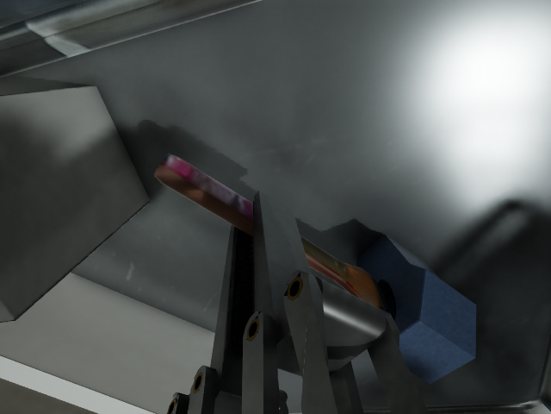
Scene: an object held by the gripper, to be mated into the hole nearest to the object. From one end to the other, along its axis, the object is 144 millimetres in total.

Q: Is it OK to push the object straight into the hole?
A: Not yet. Tilt the object's rear end 5.2° further from the camera, pivoting on its leading end. Then push it straight in.
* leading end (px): [381, 297]
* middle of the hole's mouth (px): [385, 299]
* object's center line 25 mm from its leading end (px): [350, 279]
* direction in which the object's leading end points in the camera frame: [0.81, 0.51, 0.28]
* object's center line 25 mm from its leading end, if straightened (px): [349, 276]
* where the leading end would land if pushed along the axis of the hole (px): [385, 300]
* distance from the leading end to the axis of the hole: 0.4 mm
